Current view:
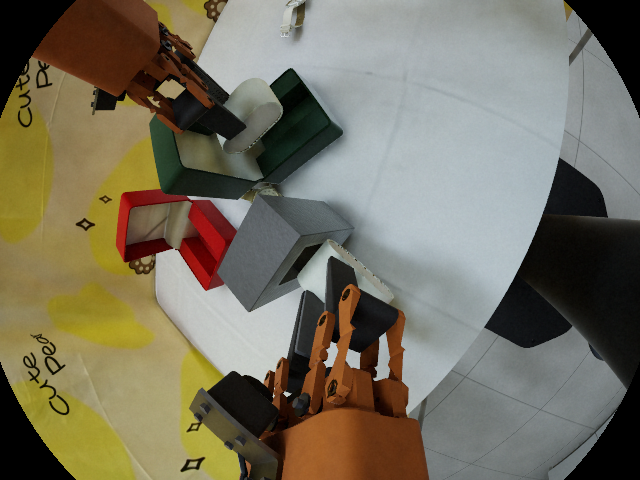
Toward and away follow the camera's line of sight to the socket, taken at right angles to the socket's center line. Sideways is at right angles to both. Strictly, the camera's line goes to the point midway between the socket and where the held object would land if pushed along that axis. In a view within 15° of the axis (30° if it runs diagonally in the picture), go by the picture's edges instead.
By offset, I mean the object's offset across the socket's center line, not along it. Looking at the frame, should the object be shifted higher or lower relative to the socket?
Lower
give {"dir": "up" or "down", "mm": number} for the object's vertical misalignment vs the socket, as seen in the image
{"dir": "up", "mm": 10.5}
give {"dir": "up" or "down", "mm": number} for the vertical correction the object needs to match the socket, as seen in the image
{"dir": "down", "mm": 10.5}
